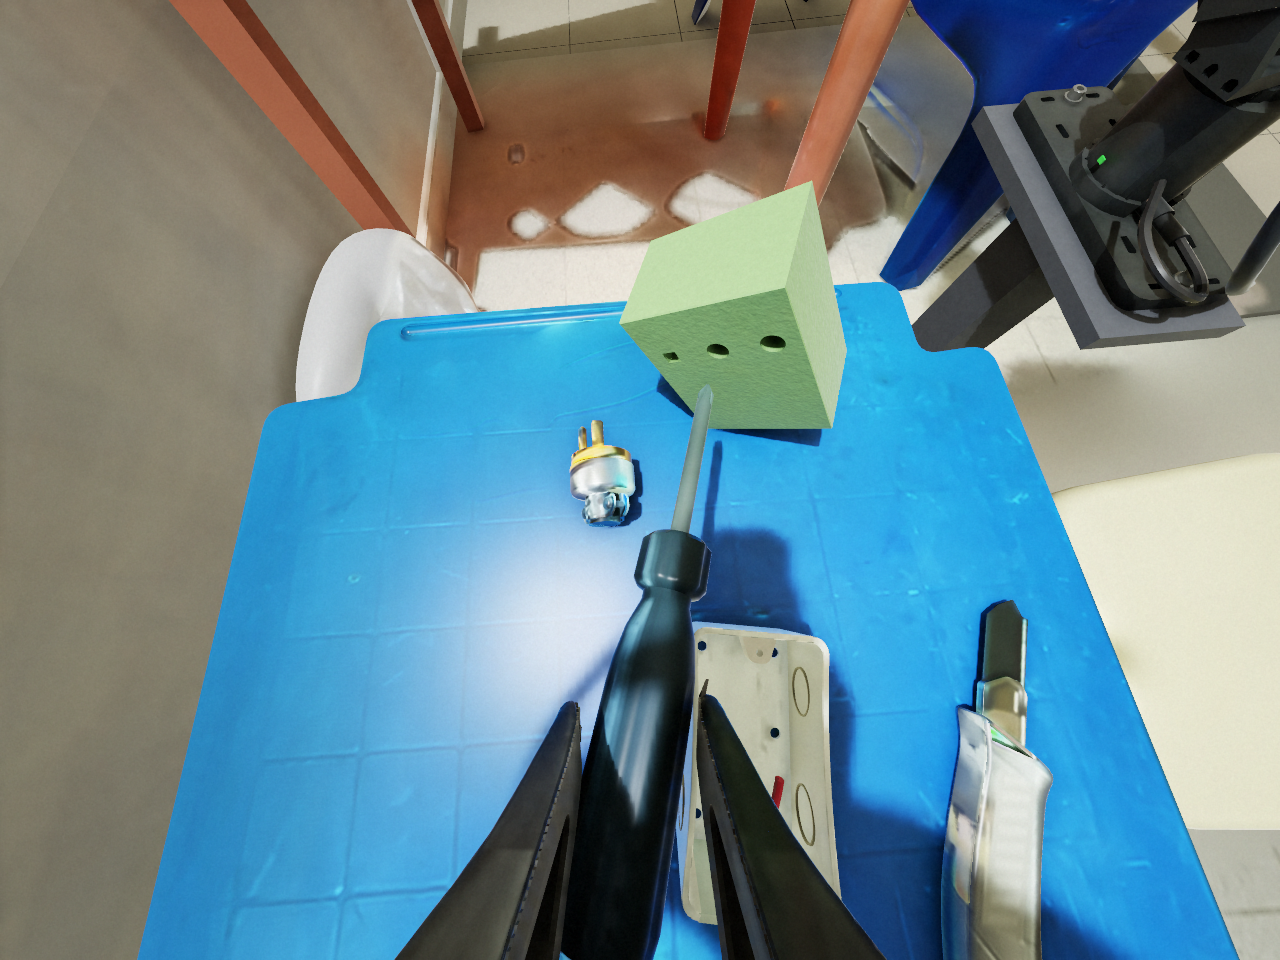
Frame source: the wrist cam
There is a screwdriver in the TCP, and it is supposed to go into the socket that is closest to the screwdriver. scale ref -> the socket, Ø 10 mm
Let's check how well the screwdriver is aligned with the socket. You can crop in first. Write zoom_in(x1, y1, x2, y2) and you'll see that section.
zoom_in(580, 310, 760, 490)
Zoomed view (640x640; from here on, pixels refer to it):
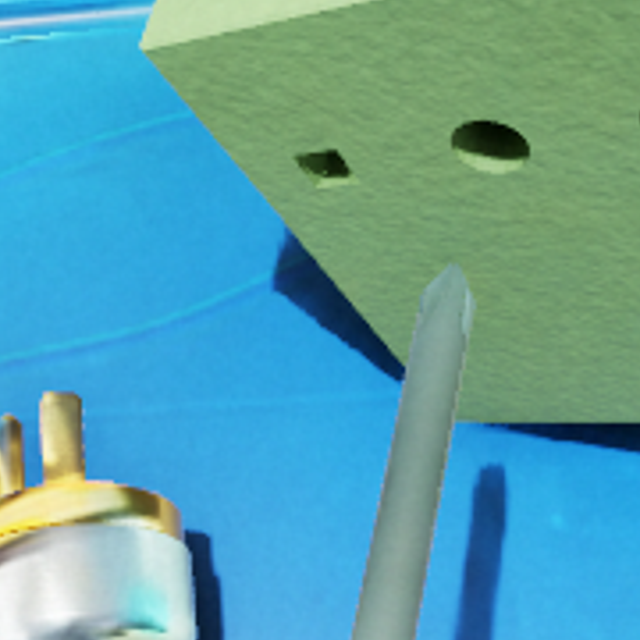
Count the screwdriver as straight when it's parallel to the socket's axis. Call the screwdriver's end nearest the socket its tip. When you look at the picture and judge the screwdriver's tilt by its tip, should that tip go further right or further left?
The tip should go further right.
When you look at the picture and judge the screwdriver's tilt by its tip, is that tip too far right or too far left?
The tip is too far left.
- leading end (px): (454, 267)
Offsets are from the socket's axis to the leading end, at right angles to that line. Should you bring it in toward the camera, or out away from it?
Out away from it
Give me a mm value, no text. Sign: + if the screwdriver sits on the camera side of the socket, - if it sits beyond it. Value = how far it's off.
7.2
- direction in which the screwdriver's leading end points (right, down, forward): [0.23, -0.84, 0.49]
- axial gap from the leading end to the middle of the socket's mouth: 21.8 mm
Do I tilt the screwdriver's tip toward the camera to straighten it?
Yes.
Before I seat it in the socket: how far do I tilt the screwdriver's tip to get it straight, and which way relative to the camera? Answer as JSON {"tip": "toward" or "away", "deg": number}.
{"tip": "toward", "deg": 13.7}
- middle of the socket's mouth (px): (489, 147)
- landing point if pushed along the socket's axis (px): (501, 110)
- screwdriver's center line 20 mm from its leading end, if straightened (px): (408, 422)
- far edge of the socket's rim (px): (482, 171)
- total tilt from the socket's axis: 14.3°
